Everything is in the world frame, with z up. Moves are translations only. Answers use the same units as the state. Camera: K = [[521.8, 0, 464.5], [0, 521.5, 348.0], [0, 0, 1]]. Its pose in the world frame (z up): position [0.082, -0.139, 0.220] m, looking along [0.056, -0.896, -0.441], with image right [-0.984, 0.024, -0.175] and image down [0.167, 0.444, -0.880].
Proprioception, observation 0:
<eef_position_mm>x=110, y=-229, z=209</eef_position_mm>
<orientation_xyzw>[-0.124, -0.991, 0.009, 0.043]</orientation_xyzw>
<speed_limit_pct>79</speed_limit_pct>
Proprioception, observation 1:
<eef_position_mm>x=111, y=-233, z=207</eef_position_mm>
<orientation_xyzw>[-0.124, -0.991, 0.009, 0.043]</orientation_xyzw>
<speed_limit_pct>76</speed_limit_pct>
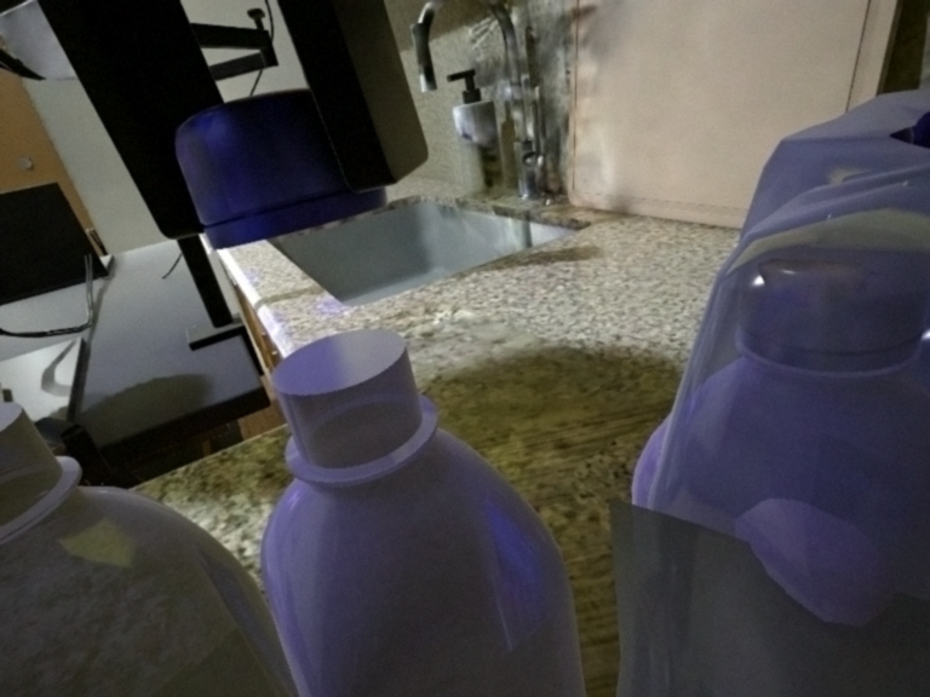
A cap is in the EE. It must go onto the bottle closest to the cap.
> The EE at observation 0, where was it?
x=110, y=-229, z=209
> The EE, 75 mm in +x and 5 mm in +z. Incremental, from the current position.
x=75, y=0, z=5
